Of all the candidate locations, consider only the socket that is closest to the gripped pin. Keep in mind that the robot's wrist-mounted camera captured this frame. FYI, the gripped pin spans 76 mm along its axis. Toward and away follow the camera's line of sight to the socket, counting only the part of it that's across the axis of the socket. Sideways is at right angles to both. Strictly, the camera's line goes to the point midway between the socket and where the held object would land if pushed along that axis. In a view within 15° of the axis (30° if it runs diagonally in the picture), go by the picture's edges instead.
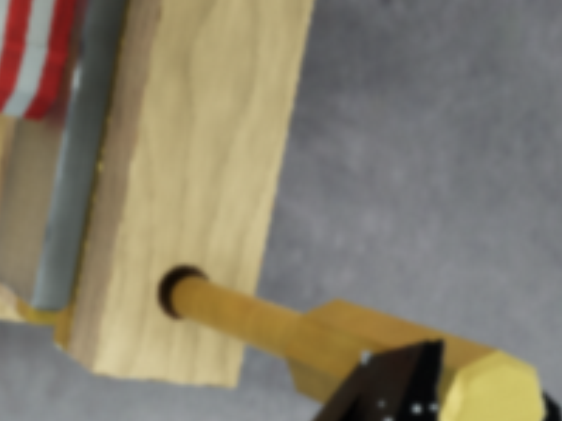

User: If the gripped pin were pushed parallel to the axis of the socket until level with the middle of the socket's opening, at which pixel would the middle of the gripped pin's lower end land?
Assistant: [185, 294]
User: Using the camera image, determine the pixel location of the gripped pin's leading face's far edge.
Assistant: [205, 305]
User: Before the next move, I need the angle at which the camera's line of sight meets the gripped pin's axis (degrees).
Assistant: 24
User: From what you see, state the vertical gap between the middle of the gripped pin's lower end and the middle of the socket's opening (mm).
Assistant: 1.2
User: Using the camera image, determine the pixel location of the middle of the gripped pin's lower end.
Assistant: [188, 296]
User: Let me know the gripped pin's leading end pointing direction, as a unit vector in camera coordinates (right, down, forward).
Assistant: [-0.54, -0.18, 0.82]
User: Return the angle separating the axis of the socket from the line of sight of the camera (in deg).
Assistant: 24
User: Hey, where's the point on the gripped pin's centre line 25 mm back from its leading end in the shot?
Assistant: [265, 326]
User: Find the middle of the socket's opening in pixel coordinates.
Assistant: [184, 292]
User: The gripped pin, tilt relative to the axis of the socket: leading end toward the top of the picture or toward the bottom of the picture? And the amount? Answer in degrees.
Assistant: 3° down
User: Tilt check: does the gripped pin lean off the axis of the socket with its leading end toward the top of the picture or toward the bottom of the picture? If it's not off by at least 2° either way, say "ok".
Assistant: Down
